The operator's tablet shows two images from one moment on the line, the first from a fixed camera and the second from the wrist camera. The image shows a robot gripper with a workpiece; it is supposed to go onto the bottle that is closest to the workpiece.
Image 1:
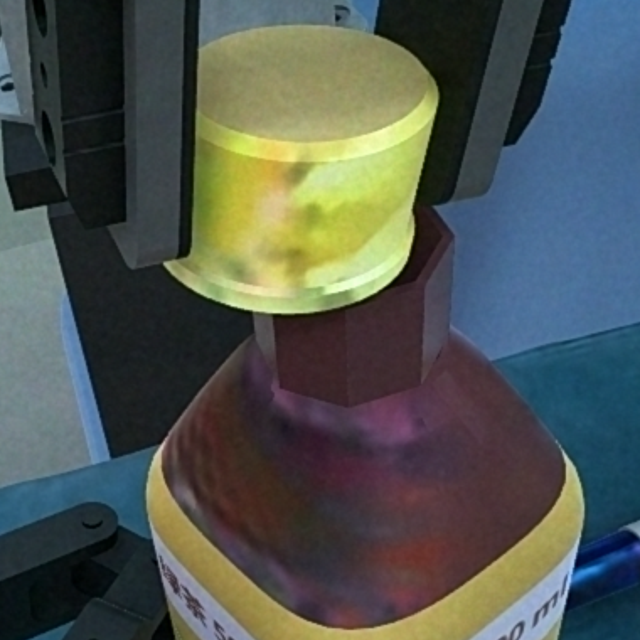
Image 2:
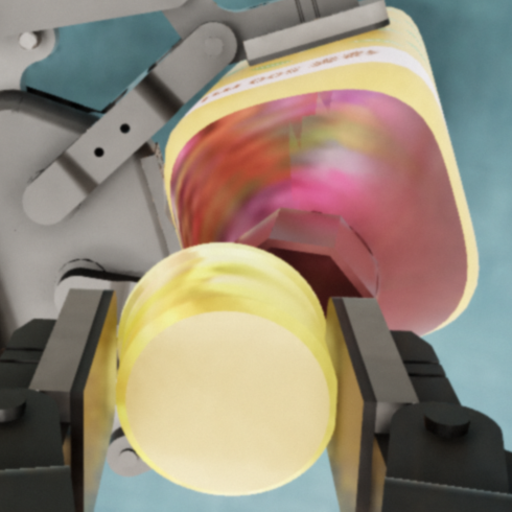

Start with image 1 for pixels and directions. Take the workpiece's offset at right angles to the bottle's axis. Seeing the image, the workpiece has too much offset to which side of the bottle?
The left

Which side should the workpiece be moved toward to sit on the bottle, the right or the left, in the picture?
right

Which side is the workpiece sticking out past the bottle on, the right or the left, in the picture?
left

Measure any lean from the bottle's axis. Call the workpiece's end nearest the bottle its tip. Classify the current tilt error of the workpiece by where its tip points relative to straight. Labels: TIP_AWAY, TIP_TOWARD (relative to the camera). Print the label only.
TIP_TOWARD

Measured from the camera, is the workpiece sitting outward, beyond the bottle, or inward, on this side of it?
Inward

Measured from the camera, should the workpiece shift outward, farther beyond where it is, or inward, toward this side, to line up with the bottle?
Outward

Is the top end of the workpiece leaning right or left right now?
Right

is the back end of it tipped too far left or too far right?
right
